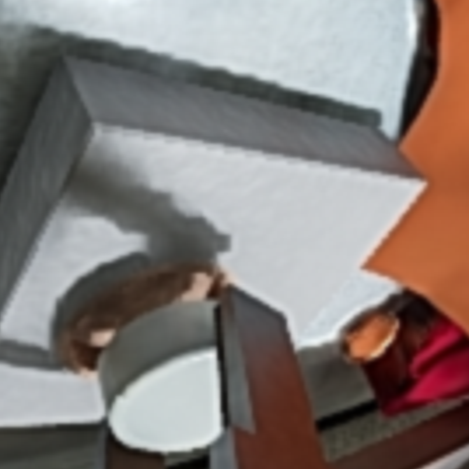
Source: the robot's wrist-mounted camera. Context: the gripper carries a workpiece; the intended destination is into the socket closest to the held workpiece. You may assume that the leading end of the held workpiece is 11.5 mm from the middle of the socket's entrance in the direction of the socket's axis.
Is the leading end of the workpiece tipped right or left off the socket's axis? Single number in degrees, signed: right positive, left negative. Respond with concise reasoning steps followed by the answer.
Leading end at (178, 354)
10 mm back along its center line: (189, 386)
If it were straight, that would be at (194, 388)
The difference has a component of 3.4 px left
At about 4.22 px/mm, that's 3.4 / 4.22 = 0.8 mm
Its rear end leans asin(0.8 / 10) = 5° that way, so its leading end points right
So: +5
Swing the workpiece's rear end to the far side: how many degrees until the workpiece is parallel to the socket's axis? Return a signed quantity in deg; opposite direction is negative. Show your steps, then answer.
If it were straight, the workpiece would be seen about 62° from end-on
It's seen about 54° from end-on
Its rear end leans 62 - 54 = 8° to the near side, so its leading end points to the far side
So: +8
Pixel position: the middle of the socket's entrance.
(151, 326)
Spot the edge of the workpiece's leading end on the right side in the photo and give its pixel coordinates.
(257, 324)
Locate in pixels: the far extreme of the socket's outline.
(167, 361)
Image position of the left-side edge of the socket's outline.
(74, 359)
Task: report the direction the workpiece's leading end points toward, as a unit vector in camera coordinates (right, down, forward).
[-0.23, -0.56, 0.80]
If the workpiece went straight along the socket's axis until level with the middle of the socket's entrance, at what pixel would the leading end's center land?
(162, 318)
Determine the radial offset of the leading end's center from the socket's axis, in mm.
3.7 mm
